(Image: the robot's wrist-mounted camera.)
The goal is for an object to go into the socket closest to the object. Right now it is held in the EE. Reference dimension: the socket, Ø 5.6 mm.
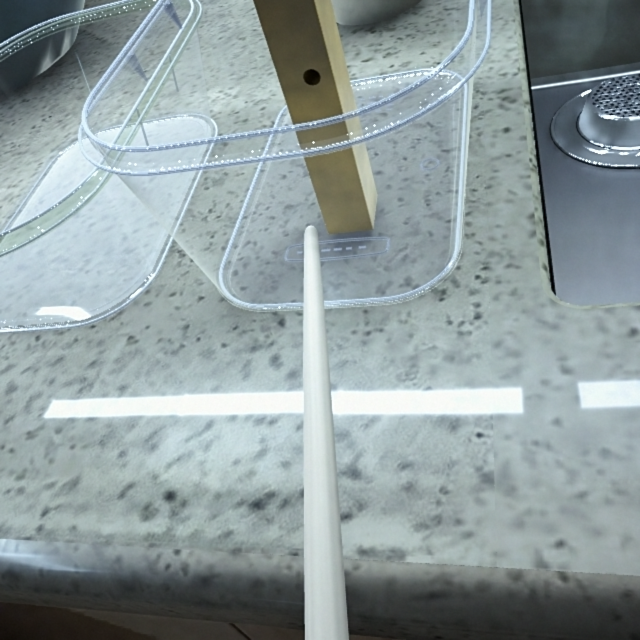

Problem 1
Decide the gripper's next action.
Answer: Swing the object's tail end 7.3° left and 10.7° away from the camera, pivoting on its leading end. Move the object 10.2 mm left and 7.1 mm toward the camera. Then guide it straight in.
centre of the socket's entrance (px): (311, 77)
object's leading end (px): (310, 228)
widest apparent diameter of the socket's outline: 18 px
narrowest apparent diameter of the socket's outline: 16 px
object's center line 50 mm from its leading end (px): (316, 357)
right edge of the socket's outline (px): (320, 79)
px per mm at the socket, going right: 3.1
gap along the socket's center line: 61.9 mm
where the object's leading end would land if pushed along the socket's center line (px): (337, 104)
